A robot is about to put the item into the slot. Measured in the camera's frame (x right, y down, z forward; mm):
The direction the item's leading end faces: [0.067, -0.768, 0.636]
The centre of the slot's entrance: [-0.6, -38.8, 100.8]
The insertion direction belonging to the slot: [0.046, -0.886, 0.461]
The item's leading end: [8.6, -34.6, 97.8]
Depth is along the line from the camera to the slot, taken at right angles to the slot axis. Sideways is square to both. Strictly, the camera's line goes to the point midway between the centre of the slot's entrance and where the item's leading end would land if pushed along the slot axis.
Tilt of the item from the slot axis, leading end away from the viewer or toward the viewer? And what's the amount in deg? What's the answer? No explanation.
12° away
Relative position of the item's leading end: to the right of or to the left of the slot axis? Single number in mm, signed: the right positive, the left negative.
9.4
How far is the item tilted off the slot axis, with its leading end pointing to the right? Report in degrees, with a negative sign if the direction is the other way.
1
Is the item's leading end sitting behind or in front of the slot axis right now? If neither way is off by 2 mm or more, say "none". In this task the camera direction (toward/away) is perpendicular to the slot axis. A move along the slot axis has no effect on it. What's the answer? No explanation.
none
